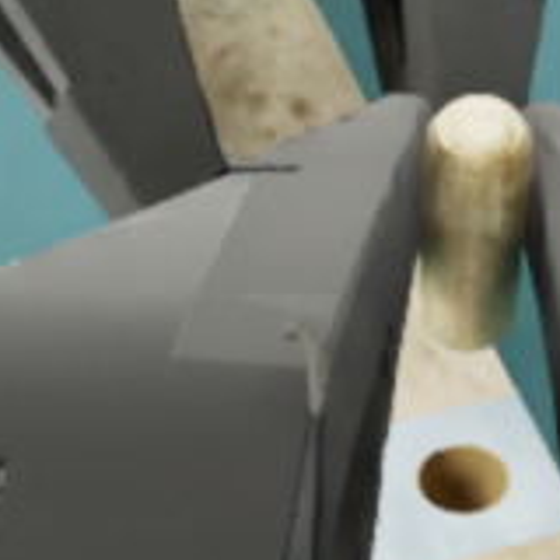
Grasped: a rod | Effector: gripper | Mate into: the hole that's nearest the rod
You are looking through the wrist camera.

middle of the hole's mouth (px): x=463, y=479
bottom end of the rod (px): x=466, y=320
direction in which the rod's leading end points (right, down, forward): [0.01, 0.57, 0.82]
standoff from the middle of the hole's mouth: 17 mm
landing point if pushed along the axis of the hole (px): x=465, y=461

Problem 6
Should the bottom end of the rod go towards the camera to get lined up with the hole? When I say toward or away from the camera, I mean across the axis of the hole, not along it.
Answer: yes

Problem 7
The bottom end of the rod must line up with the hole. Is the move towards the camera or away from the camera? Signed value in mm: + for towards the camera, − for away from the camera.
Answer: 2

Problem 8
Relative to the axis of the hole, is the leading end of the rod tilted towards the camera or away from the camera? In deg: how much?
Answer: 12° away

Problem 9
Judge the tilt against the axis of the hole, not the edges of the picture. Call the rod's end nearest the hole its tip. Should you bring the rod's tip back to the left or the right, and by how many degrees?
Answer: The right, 2°

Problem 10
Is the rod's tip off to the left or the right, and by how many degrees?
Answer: The left, 2°
